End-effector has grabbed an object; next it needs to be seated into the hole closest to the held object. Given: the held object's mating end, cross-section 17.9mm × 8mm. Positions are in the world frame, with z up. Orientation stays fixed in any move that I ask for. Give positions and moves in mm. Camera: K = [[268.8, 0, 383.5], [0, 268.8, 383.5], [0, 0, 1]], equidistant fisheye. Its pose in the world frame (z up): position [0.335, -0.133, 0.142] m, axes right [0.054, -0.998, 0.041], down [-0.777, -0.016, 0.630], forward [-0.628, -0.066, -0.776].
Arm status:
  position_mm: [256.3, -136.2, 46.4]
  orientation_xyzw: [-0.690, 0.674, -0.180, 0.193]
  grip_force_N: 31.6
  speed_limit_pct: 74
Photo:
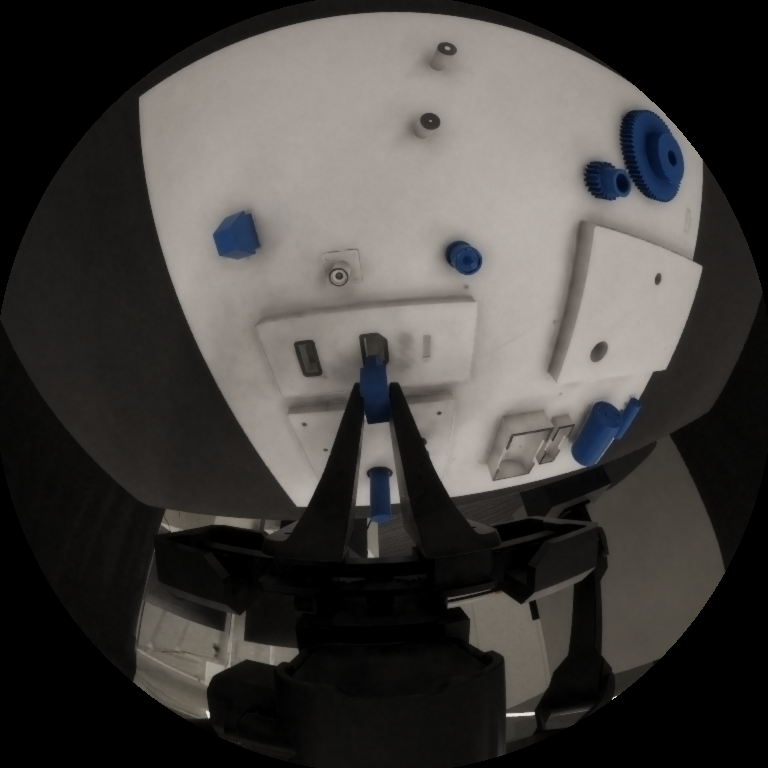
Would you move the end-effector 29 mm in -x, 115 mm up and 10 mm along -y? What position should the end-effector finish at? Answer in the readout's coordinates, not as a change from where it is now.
[227.3, -146.2, 161.4]
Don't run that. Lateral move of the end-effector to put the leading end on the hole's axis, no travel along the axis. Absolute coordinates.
[262.2, -135.8, 46.4]
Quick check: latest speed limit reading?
74%
